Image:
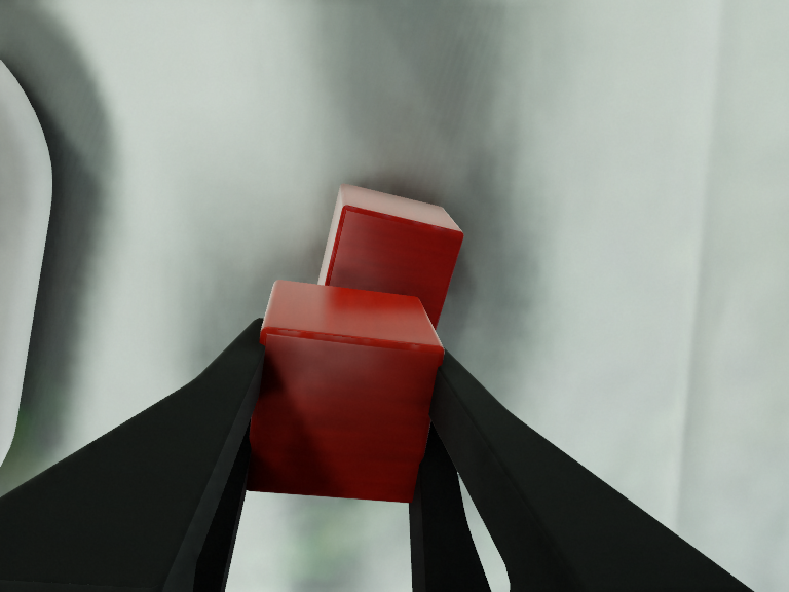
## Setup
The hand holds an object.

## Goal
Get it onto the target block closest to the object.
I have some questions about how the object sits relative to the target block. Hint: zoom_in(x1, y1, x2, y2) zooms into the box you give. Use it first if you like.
zoom_in(100, 90, 560, 550)
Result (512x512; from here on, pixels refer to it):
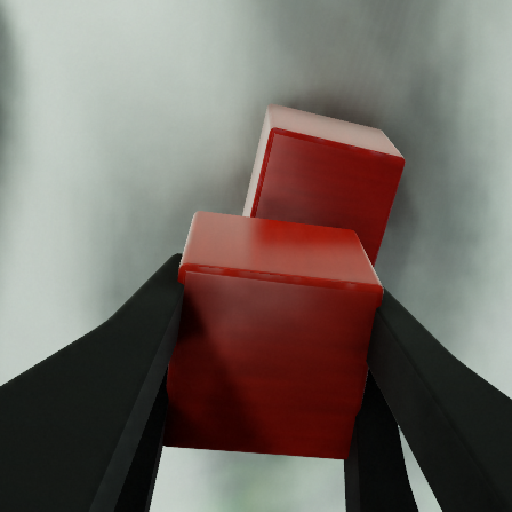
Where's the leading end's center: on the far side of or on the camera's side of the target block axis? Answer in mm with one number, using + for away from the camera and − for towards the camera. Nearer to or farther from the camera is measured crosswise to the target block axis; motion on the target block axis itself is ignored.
+8
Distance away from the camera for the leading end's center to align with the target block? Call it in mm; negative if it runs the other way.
-8
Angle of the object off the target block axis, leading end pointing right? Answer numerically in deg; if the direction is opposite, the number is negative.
-1
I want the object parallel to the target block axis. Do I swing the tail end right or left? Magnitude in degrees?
Left, 1°
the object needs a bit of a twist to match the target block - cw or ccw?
cw
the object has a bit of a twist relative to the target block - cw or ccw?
ccw
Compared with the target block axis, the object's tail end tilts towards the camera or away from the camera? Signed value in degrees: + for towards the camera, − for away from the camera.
+3
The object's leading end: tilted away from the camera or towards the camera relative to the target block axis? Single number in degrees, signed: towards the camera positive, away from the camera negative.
-3
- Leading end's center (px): (265, 294)
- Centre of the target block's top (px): (322, 211)
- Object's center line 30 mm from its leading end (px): (270, 367)
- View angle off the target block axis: 19°
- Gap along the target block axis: 21 mm
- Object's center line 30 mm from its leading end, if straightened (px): (269, 375)
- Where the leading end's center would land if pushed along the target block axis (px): (264, 255)
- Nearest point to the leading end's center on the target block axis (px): (332, 244)
